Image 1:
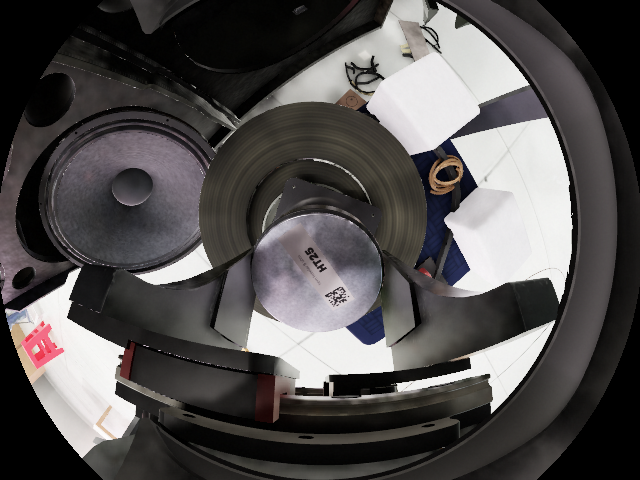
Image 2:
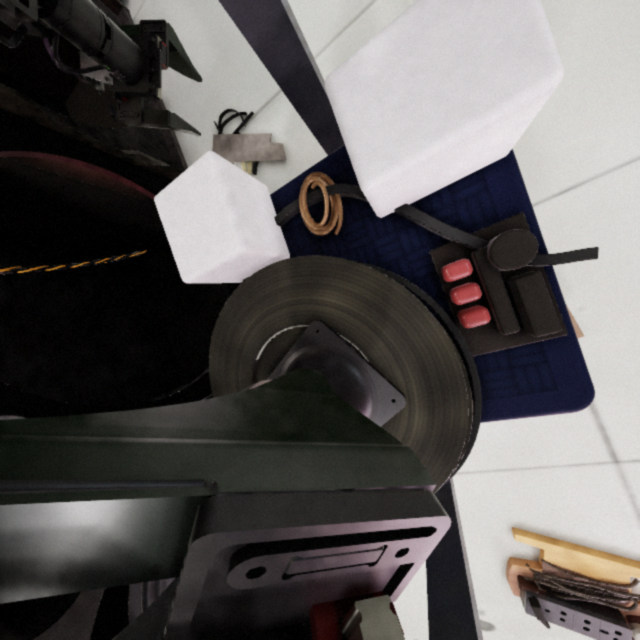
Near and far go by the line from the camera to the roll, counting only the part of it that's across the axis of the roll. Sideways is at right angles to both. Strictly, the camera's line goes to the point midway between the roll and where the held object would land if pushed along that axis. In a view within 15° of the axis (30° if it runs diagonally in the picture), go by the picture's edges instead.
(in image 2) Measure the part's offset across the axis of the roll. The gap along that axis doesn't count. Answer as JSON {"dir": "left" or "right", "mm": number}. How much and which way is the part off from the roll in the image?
{"dir": "right", "mm": 8.9}
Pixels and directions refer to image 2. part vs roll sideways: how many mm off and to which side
8.9 mm, right
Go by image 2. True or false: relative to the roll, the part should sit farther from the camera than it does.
True
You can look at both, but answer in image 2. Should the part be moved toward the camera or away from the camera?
away from the camera
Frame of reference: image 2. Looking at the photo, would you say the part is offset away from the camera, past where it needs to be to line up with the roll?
No
